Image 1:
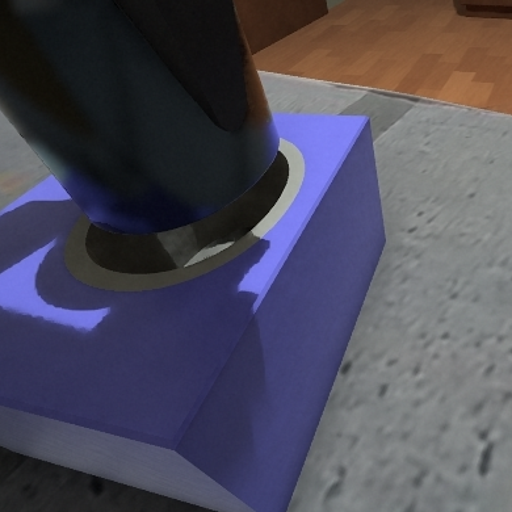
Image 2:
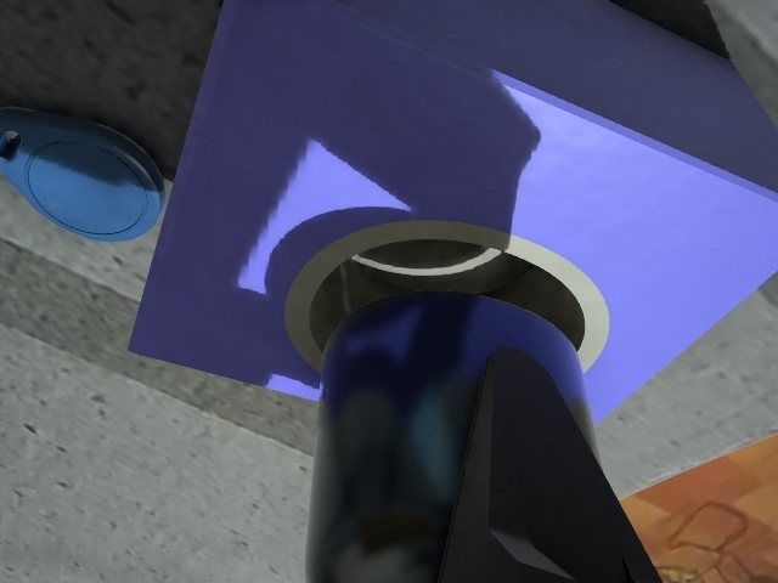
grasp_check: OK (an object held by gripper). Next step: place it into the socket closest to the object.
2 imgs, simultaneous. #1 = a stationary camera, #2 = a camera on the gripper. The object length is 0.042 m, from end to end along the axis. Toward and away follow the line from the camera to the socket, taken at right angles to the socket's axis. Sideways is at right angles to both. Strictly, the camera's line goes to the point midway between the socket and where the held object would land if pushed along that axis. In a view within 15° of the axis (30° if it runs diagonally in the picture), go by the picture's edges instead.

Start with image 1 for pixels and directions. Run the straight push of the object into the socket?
No. Shift the object 0.18 cm left. Then slide it straight in.
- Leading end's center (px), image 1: x=190, y=166
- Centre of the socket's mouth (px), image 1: x=194, y=195
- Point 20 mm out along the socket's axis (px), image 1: x=138, y=91
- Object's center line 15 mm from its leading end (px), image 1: x=146, y=84
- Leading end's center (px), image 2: x=451, y=370
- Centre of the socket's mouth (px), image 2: x=447, y=332
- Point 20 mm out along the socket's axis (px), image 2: x=454, y=451
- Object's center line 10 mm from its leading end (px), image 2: x=455, y=430
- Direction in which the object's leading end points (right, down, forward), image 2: [0.01, -0.71, 0.71]
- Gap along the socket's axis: 0.58 cm
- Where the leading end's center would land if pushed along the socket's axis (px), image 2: x=449, y=339
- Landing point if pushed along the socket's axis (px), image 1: x=204, y=192
